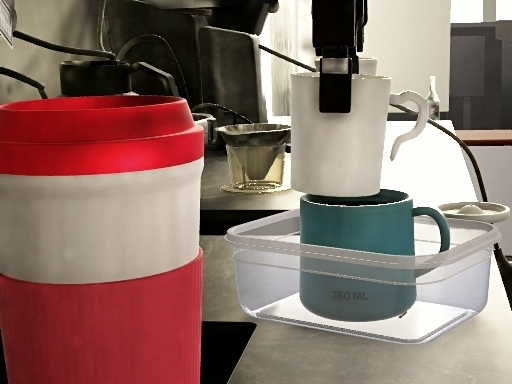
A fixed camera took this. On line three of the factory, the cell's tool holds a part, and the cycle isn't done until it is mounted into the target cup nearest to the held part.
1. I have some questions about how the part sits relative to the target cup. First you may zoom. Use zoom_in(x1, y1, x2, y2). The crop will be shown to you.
zoom_in(180, 20, 470, 310)
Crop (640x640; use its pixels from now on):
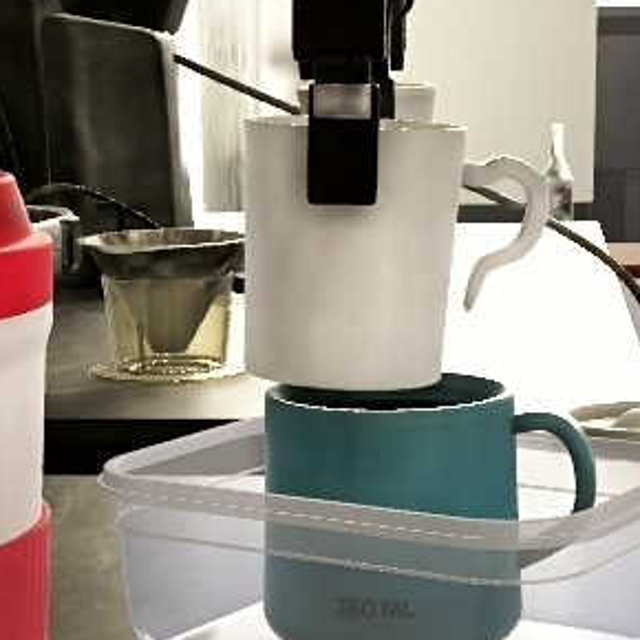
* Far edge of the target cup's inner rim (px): (387, 370)
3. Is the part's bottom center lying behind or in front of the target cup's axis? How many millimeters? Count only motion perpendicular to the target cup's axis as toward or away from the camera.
Can't tell exactly from this view: probably between 1 mm in front and 17 mm behind. I'd look again from closer, or from another side.
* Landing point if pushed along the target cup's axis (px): (341, 386)
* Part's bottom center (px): (341, 373)
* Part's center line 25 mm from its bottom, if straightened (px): (340, 298)
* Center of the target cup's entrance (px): (388, 389)
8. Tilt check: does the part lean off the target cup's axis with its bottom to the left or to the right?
Left
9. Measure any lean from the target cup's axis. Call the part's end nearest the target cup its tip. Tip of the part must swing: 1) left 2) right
2
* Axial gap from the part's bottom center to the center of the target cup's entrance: 4 mm
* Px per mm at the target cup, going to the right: 3.1
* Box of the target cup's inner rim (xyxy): [275, 370, 503, 409]
